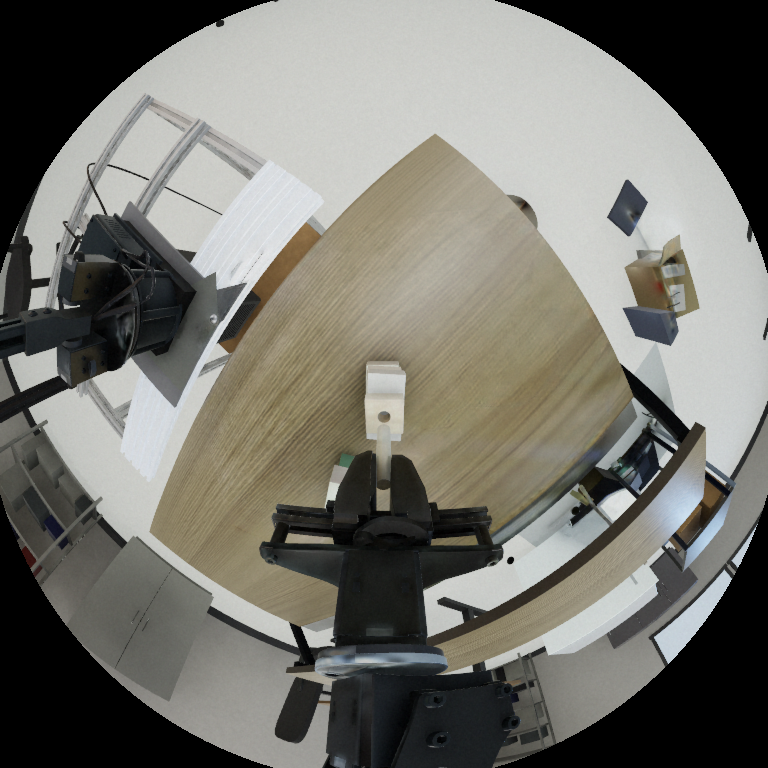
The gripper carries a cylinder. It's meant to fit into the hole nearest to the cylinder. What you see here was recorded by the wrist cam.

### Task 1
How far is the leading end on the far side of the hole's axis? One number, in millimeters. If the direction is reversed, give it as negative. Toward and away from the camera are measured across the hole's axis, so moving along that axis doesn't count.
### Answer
-4.9
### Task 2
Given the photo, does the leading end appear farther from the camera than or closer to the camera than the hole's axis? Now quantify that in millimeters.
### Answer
closer, 4.9 mm
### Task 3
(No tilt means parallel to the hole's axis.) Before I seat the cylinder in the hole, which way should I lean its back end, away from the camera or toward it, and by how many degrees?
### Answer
Toward the camera, by 10 degrees.
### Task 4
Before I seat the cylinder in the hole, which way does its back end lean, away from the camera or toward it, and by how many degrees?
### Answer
Away from the camera, by 10 degrees.
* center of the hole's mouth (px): (384, 417)
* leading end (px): (383, 429)
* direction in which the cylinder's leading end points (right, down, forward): [0.00, -0.46, 0.89]
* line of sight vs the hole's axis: 25 deg
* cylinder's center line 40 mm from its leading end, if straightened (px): (383, 463)
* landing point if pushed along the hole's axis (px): (384, 411)
